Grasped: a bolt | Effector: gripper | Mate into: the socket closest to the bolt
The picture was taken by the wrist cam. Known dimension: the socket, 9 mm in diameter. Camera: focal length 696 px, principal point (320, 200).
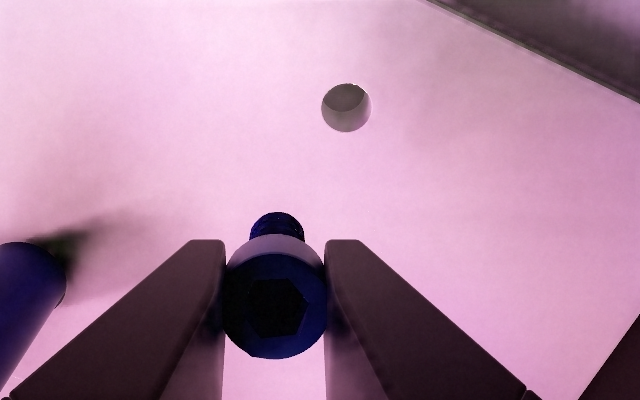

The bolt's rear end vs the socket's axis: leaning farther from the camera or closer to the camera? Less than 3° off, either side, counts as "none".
Closer

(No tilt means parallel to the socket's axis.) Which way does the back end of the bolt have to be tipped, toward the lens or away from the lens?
Away from the lens

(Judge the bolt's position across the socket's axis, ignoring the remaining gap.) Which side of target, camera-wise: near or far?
Far.

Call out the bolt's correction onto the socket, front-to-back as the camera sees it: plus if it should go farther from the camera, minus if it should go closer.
-12 mm

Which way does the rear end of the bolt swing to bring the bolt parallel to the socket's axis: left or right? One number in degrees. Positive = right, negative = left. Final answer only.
-1.5

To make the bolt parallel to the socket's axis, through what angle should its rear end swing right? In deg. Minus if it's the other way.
-1.5

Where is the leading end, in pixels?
(277, 237)

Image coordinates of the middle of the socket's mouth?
(346, 108)

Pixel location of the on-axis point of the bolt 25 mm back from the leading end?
(273, 295)

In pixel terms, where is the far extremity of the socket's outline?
(347, 132)

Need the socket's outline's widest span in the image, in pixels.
50 px

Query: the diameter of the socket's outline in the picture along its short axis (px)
48 px

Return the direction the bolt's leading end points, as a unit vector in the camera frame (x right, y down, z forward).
[-0.04, -0.22, 0.97]

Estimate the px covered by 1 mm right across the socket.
5.5

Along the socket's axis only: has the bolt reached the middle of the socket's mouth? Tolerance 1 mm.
No

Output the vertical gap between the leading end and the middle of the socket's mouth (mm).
28 mm

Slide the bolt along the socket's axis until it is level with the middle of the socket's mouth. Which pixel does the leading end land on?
(282, 173)

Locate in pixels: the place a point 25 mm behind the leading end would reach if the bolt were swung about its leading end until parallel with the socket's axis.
(269, 327)
